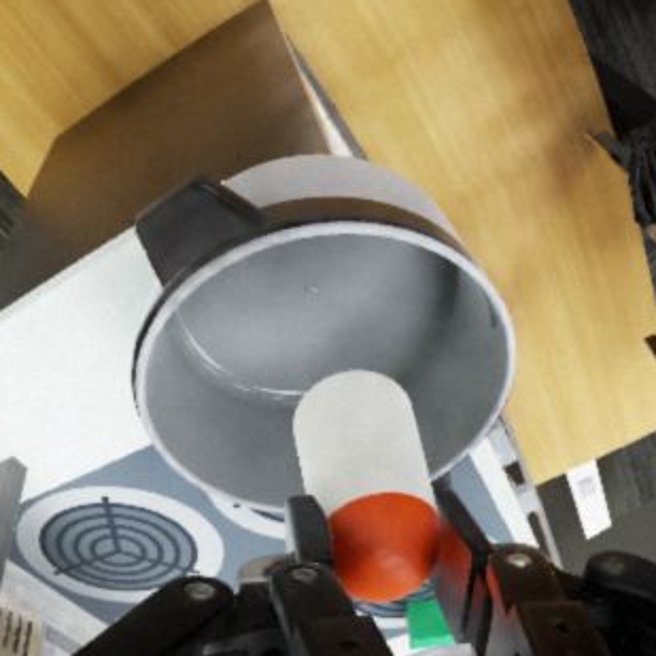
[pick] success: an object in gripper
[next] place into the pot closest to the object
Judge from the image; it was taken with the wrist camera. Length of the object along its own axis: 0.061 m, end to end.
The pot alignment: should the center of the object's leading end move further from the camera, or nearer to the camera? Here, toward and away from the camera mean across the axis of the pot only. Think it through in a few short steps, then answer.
Leading end at (351, 416), pot at (330, 397)
Gap along the axis ≈ 23.6 mm
Pushed straight in, it lands at (341, 360)
Its miss has a component of 34.0 px nearer to the camera
Scale that way ≈ 2.34 px/mm
Offset = 34.0 / 2.34 = 14.5 mm
=> further
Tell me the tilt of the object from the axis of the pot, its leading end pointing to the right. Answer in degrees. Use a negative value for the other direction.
-1
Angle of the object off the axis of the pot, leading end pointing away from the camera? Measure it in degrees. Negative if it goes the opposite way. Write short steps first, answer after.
Leading end at (351, 416)
50 mm back along its center line: (380, 549)
If it were straight, that would be at (378, 568)
The difference has a component of 15.8 px nearer to the camera
At about 2.27 px/mm, that's 15.8 / 2.27 = 7.0 mm
Its back end leans asin(7.0 / 50) = 8° that way, so its leading end points further from the camera
=> 8
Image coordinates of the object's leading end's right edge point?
(408, 404)
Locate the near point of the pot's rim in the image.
(297, 239)
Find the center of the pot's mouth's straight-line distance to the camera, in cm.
22.5 cm
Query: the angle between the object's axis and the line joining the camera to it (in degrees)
38
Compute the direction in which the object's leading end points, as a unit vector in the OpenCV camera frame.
[0.05, -0.55, 0.83]
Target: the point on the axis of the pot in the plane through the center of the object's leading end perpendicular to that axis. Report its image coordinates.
(339, 452)
